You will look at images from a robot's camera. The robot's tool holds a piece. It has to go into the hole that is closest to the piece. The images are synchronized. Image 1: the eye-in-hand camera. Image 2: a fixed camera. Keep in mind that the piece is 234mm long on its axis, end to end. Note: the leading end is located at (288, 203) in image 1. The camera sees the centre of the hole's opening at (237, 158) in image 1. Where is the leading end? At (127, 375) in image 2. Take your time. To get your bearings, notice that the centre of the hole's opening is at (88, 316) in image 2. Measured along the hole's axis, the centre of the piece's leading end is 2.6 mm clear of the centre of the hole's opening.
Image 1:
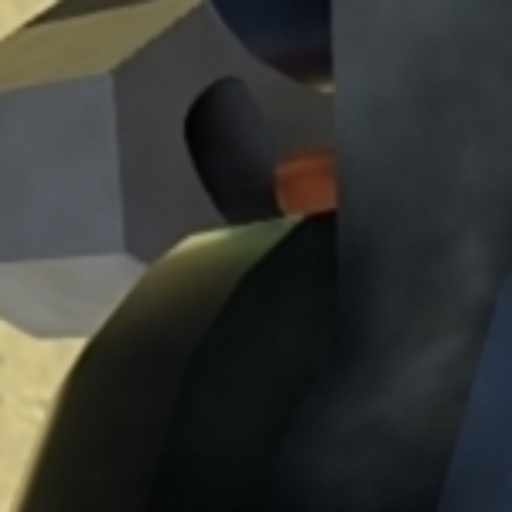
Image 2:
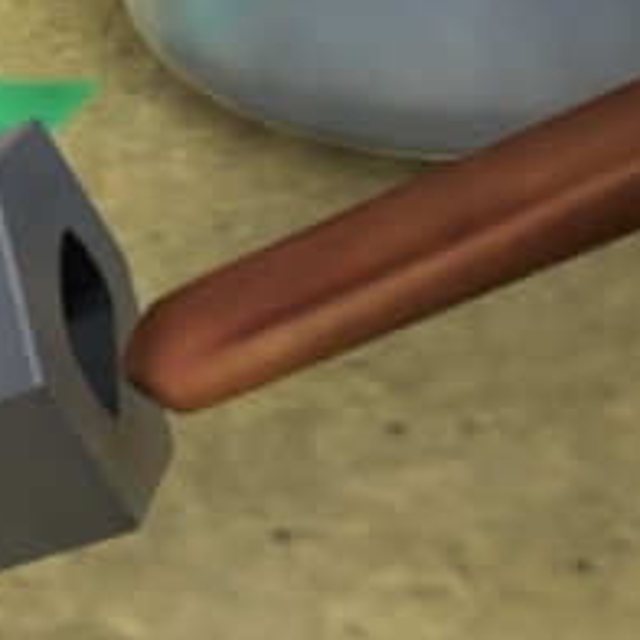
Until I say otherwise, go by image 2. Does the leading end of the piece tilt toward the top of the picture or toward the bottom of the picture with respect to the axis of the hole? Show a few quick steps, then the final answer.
Leading end at (127, 375)
30 mm back along its center line: (488, 216)
If it were straight, that would be at (503, 251)
The difference has a component of 38.1 px toward the top of the picture
At about 13.29 px/mm, that's 38.1 / 13.29 = 2.9 mm
Its back end leans asin(2.9 / 30) = 6° that way, so its leading end points toward the bottom of the picture
So: down

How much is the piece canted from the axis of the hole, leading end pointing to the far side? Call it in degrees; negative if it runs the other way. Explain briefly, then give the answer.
If it were straight, the piece would be seen about 75° from end-on
It's seen about 74° from end-on
Its back end leans 75 - 74 = 1° to the near side, so its leading end points to the far side
So: 1

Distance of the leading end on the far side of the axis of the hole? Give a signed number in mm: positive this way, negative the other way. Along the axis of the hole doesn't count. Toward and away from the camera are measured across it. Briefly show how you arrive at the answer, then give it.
Image 2: leading end at (127, 375), hole at (88, 316)
Image 1: leading end at (288, 203), hole at (237, 158)
Let g be the gap along the axis, d the offset away from image 2's camera, and s the offset downward in image 2
s ≈ 5.6 mm
In image 2 it looks 1.4 mm out along the axis: 0.96 g + 0.27 d = 1.4
In image 1 it looks 5.5 mm across the axis (down is positive): -0.96 d + 0.29 s = 5.5
Solving: g = 2.6 mm, d = -4.0 mm
So: -4.0
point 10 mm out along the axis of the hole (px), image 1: (298, 151)
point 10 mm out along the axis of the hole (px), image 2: (202, 277)
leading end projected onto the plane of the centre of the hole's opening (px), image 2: (97, 384)
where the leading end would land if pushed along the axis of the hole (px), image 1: (273, 205)
